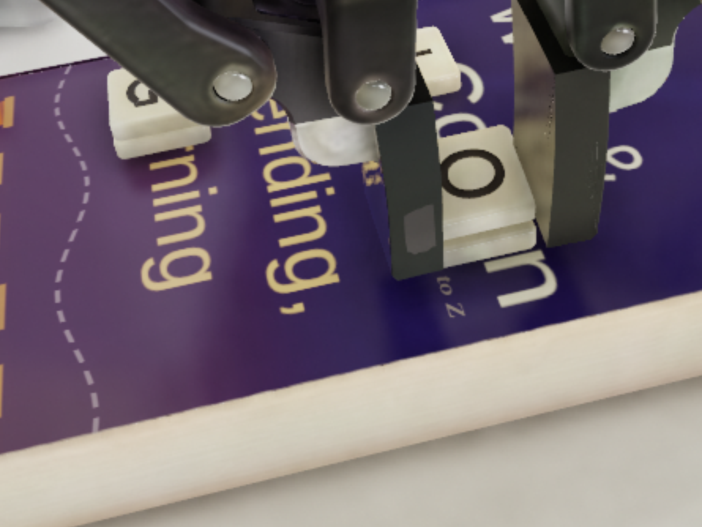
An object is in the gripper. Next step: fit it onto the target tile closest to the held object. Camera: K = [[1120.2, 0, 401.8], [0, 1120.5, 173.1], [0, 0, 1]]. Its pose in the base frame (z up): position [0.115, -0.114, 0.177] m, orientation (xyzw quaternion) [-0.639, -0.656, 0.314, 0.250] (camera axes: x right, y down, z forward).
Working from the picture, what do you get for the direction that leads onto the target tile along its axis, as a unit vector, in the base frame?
[0.00, 0.00, -1.00]
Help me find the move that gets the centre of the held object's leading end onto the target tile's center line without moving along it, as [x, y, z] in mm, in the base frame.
[-2.0, -0.1, 0.0]
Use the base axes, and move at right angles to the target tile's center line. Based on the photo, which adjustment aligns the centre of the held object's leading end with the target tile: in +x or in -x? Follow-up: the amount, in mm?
2.0 mm -x
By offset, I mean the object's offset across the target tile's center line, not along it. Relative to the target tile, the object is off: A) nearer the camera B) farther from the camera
A
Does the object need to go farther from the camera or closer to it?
Farther from the camera, by 2.0 mm.
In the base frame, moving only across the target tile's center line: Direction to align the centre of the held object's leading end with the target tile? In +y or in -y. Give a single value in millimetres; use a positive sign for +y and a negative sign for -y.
-0.1
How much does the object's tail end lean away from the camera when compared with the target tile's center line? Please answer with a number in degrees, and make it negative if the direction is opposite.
-9
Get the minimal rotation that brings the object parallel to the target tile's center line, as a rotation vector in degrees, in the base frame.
[2, -9, 0]
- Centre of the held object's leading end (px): (470, 188)
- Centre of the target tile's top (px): (471, 205)
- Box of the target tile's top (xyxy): [407, 160, 539, 254]
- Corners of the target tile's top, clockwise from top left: (407, 181), (507, 160), (539, 230), (432, 254)
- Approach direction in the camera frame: [0.07, 0.73, 0.68]
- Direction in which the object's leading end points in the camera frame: [0.05, 0.61, 0.79]
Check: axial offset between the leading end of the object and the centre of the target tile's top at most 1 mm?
No
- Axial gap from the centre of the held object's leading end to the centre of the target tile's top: 6.2 mm
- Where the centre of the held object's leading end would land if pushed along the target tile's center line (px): (471, 213)
